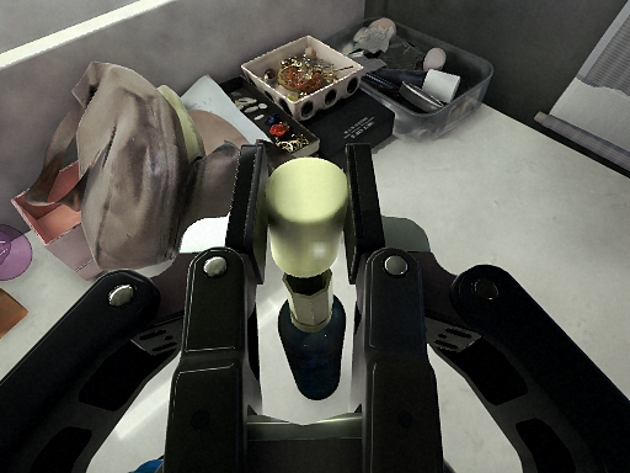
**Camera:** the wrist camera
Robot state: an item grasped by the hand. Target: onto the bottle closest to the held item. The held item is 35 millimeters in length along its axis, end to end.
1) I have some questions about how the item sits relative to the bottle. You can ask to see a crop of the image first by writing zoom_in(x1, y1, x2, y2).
zoom_in(210, 130, 400, 320)
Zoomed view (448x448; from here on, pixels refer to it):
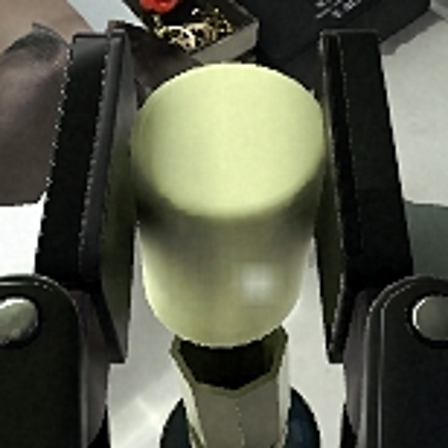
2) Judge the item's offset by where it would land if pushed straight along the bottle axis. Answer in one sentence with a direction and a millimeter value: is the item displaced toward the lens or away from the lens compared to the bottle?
It is displaced 2.5 mm away from the lens.
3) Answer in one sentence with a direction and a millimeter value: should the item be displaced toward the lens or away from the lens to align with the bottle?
It should be displaced 2.5 mm toward the lens.
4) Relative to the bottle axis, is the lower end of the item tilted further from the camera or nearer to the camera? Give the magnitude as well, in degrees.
2° further
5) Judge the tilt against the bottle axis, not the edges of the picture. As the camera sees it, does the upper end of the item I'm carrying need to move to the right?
No
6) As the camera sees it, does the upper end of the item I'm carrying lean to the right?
Yes
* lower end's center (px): (224, 277)
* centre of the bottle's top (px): (229, 343)
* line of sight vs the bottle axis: 27°
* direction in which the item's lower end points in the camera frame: [-0.02, 0.52, 0.85]
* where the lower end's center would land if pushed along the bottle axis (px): (231, 330)
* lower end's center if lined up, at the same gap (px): (221, 291)
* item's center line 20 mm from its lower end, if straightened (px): (213, 201)
